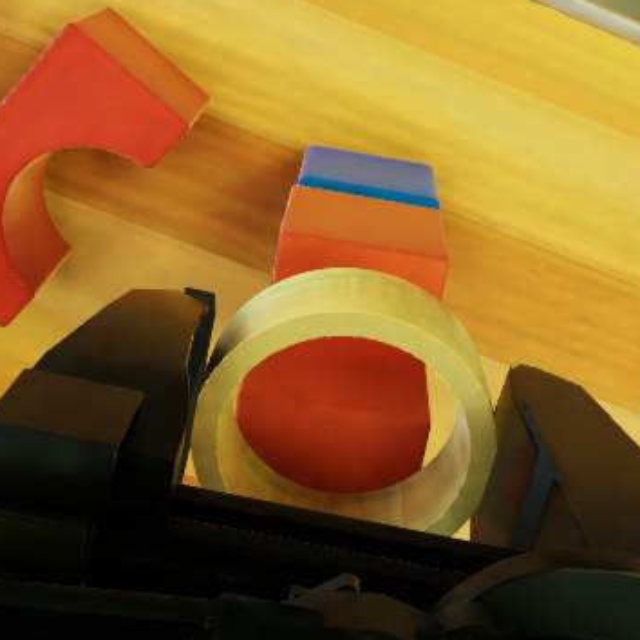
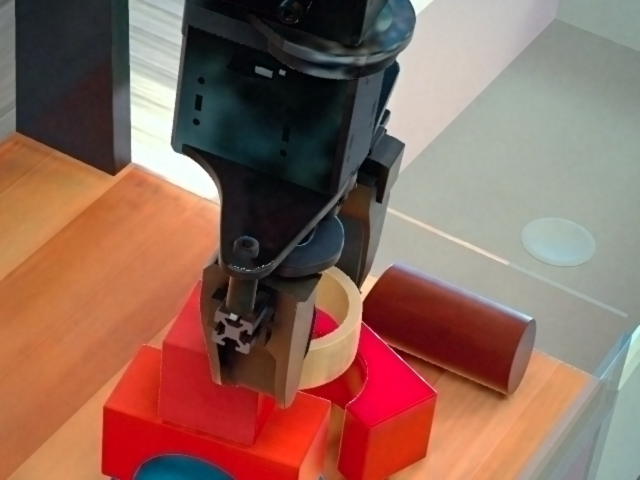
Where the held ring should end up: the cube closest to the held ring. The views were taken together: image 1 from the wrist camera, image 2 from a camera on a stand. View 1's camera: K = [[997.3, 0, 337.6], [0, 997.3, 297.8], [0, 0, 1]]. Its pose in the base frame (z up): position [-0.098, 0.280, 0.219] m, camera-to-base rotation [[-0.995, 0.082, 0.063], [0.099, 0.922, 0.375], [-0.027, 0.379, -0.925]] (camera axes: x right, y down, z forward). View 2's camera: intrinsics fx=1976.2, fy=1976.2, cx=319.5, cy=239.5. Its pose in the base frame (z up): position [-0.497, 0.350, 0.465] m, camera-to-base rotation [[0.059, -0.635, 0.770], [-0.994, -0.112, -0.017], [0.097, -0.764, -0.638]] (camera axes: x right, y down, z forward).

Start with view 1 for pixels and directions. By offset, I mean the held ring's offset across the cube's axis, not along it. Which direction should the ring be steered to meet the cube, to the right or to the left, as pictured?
It should be steered to the left.

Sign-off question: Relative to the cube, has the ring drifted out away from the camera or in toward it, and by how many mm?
In toward the camera, 17 mm

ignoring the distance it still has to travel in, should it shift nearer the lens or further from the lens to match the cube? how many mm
further from the lens, 17 mm

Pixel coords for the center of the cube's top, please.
(321, 491)

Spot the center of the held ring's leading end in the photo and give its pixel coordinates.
(345, 397)

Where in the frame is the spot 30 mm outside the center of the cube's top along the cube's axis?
(311, 625)

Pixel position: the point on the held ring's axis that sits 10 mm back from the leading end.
(343, 432)

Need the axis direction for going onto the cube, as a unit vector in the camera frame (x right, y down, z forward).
[0.03, -0.38, 0.92]

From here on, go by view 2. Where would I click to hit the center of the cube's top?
(228, 322)

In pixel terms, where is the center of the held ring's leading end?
(284, 339)

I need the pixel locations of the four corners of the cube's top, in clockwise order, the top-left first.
(198, 276), (294, 304), (260, 370), (160, 340)

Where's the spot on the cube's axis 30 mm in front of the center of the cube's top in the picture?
(235, 241)

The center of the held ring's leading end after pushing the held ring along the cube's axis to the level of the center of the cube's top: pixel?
(284, 341)

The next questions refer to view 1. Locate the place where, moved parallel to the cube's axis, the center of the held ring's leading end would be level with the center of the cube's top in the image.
(345, 394)

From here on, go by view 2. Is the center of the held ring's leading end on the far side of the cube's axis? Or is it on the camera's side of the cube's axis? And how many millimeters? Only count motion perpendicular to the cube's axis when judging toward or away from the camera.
camera's side, 6 mm

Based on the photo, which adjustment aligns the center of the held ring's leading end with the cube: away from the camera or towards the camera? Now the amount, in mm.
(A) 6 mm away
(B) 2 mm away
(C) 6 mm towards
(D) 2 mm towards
A

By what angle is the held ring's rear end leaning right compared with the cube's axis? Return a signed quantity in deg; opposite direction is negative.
-0.6
